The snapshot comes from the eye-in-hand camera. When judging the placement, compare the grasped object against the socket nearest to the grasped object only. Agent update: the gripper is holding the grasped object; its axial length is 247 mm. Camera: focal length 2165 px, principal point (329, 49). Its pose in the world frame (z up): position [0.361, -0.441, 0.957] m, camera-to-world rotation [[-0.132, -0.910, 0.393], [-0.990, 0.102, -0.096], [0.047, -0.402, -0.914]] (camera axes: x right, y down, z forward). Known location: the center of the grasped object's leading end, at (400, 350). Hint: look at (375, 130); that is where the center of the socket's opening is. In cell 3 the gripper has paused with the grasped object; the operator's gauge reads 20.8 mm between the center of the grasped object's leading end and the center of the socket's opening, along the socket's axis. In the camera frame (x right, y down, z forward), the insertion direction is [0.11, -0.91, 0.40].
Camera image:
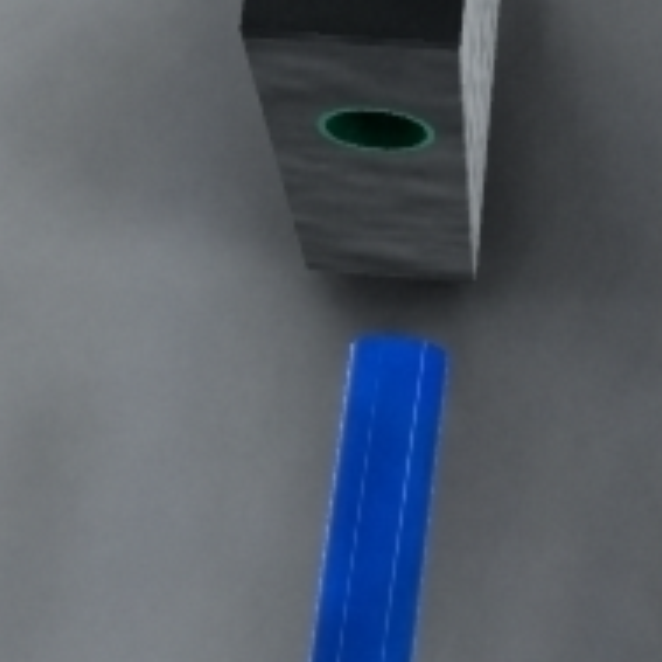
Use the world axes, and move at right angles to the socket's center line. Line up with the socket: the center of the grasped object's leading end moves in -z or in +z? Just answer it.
-z
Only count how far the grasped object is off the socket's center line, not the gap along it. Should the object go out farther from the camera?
Yes
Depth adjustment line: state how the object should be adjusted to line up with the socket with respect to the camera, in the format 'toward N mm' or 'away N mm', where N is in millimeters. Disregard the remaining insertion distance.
away 3.5 mm
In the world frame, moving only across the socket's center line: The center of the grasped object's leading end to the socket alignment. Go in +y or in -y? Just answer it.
+y
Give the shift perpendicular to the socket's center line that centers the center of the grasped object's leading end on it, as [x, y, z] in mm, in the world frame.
[0.9, 3.8, -3.6]
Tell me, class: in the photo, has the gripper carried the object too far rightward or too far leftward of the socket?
It has carried it too far rightward.
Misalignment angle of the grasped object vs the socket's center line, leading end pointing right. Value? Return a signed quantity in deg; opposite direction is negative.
1.0
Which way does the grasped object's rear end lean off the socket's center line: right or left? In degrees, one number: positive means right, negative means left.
-1.0
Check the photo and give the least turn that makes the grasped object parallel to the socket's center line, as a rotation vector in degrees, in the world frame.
[0, 0, 1]
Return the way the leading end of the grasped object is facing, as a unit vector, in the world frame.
[0.97, -0.26, 0.01]
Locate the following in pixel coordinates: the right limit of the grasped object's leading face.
(448, 356)
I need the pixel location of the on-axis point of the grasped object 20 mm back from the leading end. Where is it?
(371, 593)
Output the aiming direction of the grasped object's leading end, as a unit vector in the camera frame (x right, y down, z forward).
[0.13, -0.91, 0.40]
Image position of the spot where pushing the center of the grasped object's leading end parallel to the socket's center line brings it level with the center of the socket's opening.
(422, 120)
